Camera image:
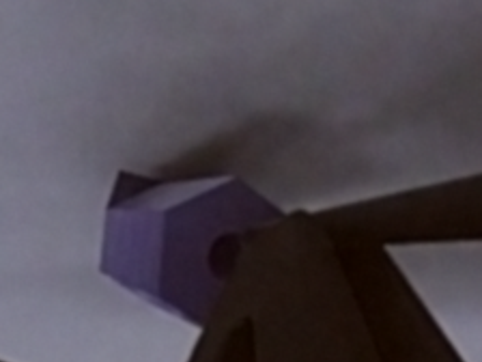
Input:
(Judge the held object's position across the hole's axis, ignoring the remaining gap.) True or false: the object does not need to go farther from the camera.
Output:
True
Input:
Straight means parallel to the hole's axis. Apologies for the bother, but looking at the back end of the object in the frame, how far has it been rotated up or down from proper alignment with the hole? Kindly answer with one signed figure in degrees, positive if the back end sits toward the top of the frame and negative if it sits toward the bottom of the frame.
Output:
+6°
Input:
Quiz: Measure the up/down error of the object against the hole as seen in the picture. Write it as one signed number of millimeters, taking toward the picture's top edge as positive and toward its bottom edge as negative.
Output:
+3 mm
